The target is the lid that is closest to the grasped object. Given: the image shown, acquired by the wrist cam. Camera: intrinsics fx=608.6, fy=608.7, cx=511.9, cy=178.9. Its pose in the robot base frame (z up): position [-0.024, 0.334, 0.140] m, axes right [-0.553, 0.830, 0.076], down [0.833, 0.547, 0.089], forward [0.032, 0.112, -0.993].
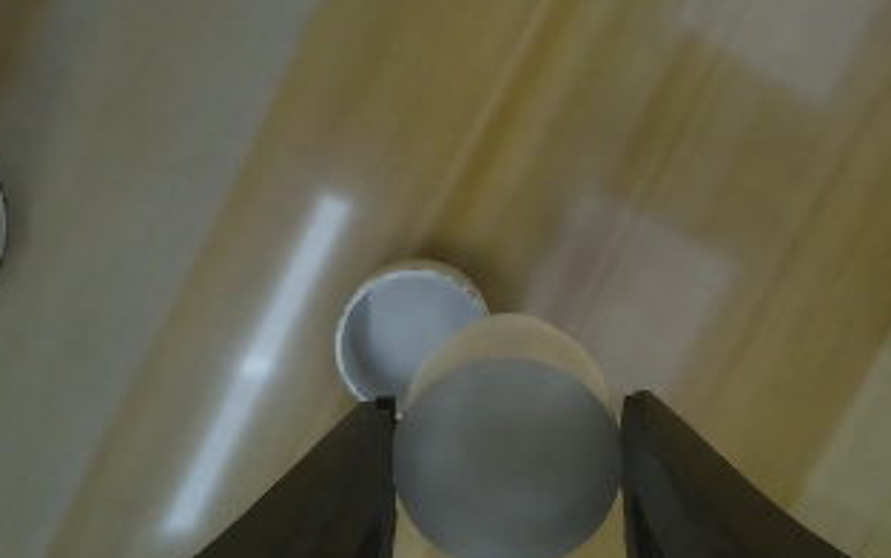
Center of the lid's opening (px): (414, 346)
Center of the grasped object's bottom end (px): (508, 389)
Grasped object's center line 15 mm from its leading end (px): (508, 434)
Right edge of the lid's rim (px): (486, 347)
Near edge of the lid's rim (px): (416, 274)
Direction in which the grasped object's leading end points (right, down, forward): [0.00, -0.13, 0.99]
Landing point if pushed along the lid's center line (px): (501, 346)
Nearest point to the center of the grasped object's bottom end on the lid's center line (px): (404, 389)

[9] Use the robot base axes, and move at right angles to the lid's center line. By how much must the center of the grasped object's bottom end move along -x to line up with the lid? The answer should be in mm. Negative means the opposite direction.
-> -9.9

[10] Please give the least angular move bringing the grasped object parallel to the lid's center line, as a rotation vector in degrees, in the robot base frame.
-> [-2, -4, 0]

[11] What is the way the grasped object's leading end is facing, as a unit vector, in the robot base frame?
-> [-0.08, 0.04, -1.00]

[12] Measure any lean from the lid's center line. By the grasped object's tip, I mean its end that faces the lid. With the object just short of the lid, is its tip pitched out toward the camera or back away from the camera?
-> Out toward the camera

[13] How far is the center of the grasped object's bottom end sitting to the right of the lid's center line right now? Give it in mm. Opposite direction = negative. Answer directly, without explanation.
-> 18.9

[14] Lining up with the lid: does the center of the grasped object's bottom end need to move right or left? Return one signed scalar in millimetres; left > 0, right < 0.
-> 18.9
